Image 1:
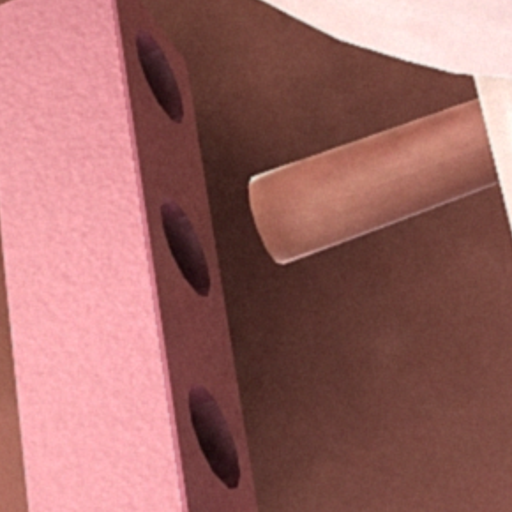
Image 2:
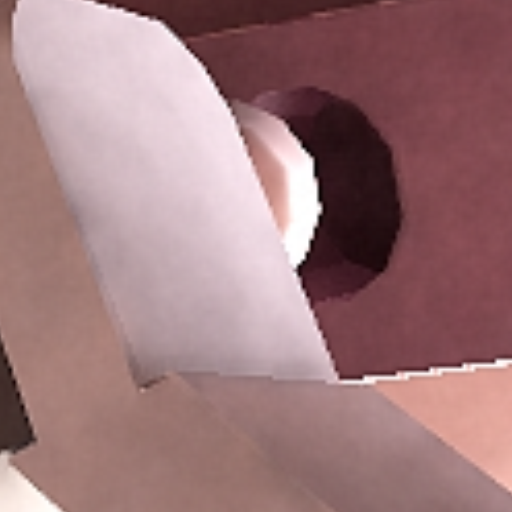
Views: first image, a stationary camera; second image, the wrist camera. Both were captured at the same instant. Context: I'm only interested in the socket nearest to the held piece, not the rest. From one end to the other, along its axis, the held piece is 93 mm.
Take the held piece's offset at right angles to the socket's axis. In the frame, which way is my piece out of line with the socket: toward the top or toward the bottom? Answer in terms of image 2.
top
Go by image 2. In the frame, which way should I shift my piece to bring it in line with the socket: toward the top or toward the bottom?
bottom
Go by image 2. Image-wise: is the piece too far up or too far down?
Too far up
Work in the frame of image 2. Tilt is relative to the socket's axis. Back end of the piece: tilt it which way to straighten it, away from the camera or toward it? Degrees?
Away from the camera, 3°
